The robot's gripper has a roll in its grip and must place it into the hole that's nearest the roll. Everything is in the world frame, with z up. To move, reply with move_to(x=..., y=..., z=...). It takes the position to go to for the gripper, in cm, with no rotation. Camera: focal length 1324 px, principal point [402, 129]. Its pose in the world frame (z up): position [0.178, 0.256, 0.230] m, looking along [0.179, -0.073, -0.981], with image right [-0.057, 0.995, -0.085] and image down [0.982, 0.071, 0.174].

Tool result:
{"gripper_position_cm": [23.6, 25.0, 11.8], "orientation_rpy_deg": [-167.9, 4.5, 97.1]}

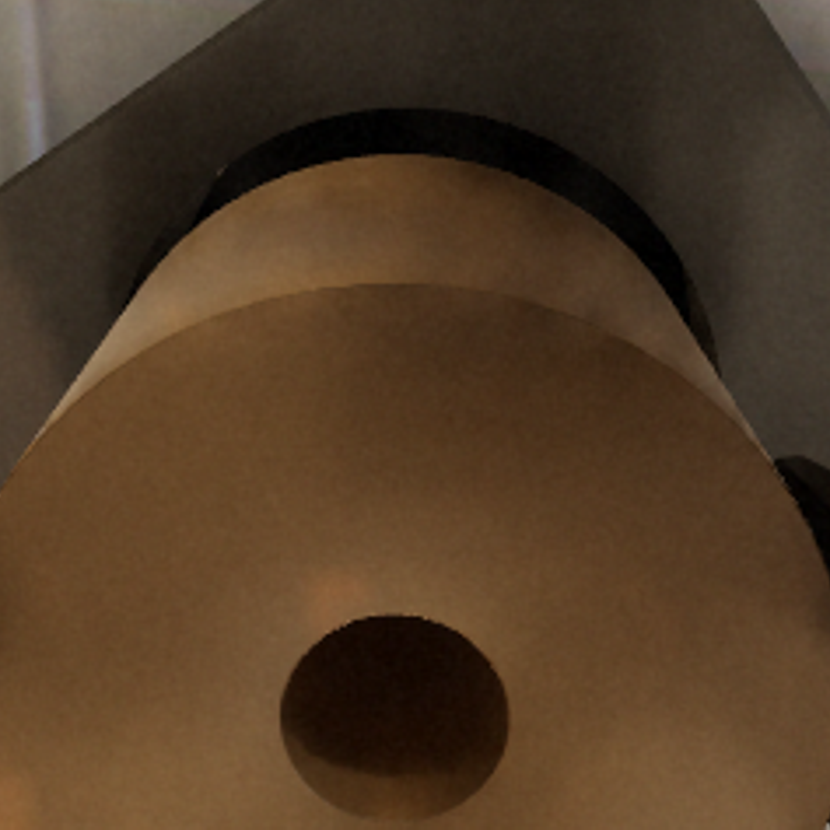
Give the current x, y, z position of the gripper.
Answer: [23.6, 25.0, 11.8]
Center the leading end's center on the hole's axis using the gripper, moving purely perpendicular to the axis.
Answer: move_to(x=23.2, y=25.1, z=11.8)
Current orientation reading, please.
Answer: [-167.9, 4.5, 97.1]
